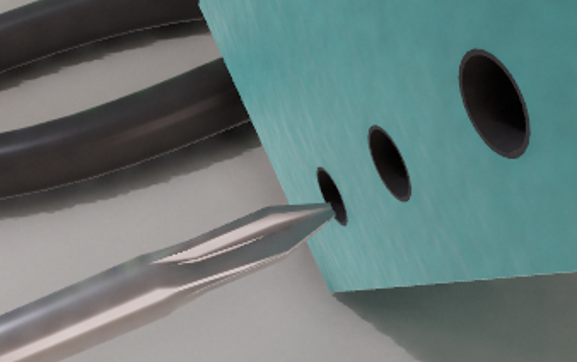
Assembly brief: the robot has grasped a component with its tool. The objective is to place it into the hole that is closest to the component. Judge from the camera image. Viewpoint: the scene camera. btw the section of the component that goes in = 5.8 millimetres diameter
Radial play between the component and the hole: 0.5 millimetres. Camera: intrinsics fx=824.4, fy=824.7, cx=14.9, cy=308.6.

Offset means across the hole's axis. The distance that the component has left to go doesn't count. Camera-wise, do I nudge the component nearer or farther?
farther
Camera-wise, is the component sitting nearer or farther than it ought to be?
nearer
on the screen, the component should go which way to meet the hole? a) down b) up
b
